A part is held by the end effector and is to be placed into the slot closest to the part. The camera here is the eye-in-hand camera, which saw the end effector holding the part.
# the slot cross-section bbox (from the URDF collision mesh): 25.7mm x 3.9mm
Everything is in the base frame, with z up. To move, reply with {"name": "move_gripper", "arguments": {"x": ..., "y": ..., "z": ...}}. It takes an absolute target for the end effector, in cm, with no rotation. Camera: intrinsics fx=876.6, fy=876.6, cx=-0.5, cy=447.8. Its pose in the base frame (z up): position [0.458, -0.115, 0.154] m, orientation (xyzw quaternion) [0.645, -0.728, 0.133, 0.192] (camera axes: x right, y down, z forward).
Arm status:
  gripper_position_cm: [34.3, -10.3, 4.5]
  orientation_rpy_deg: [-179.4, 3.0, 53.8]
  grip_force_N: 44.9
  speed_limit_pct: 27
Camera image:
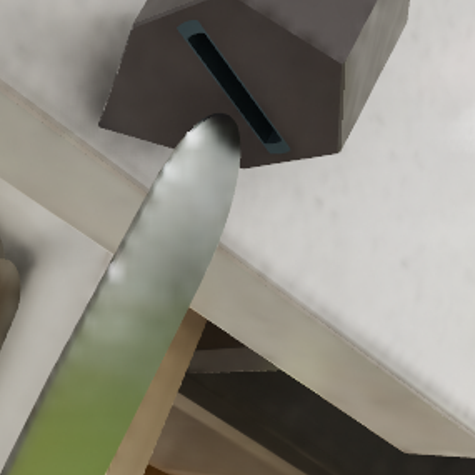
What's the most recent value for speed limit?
27%
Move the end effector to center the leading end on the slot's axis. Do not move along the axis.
{"name": "move_gripper", "arguments": {"x": 34.4, "y": -10.1, "z": 4.4}}
